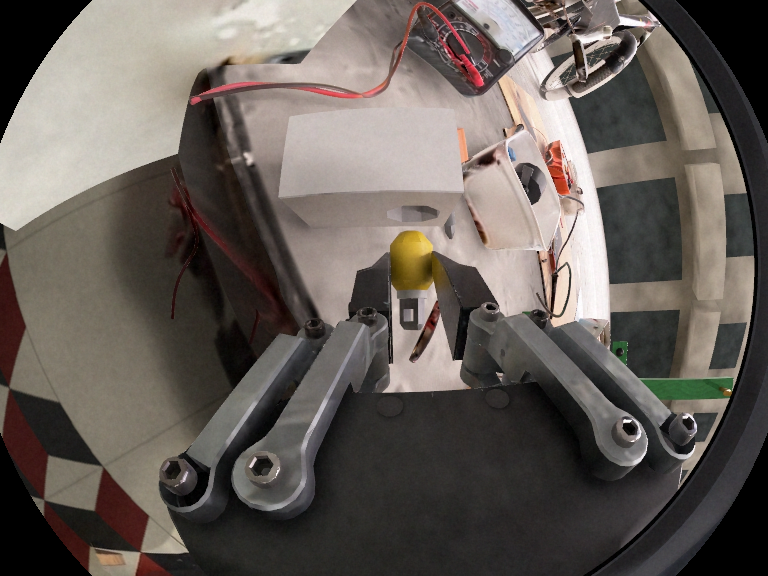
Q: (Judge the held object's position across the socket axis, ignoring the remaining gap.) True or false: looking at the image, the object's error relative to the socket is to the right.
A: False
